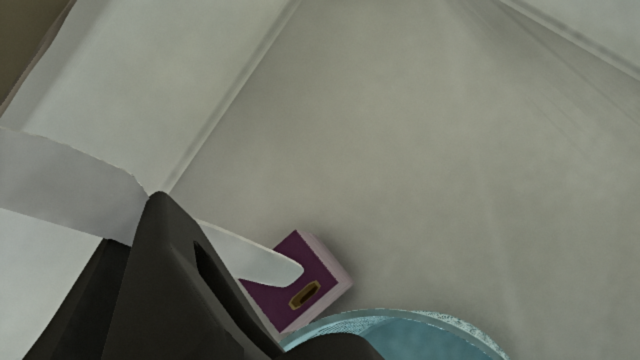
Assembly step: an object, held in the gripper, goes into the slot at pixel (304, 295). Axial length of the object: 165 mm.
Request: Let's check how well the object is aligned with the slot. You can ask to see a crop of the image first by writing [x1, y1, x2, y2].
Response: [250, 210, 400, 360]
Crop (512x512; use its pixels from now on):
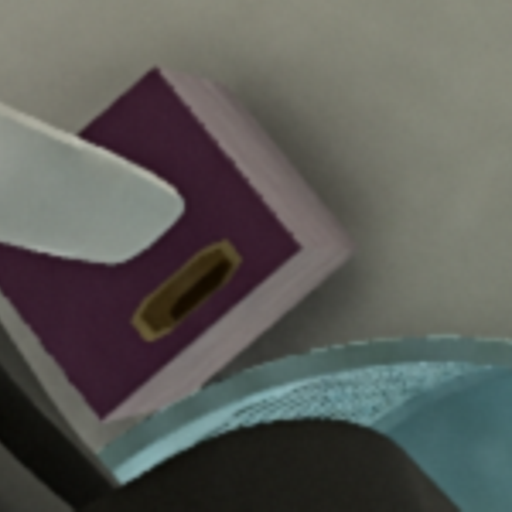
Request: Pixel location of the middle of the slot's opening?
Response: [186, 290]
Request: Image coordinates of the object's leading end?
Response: [153, 230]
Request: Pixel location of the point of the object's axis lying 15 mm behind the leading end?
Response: [91, 207]
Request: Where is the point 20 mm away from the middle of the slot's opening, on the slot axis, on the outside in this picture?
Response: [137, 293]
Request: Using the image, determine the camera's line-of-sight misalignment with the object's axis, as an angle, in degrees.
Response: 24
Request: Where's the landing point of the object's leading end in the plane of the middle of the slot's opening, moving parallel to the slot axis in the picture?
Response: [232, 232]
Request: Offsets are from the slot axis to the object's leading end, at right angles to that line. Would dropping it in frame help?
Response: Yes
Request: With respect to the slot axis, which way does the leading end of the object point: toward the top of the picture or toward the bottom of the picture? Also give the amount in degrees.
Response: 7° down
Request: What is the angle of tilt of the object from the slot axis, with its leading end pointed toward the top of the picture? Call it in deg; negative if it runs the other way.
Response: -7
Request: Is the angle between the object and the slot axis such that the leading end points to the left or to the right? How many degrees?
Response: 7° right
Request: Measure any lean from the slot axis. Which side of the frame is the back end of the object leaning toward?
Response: Left
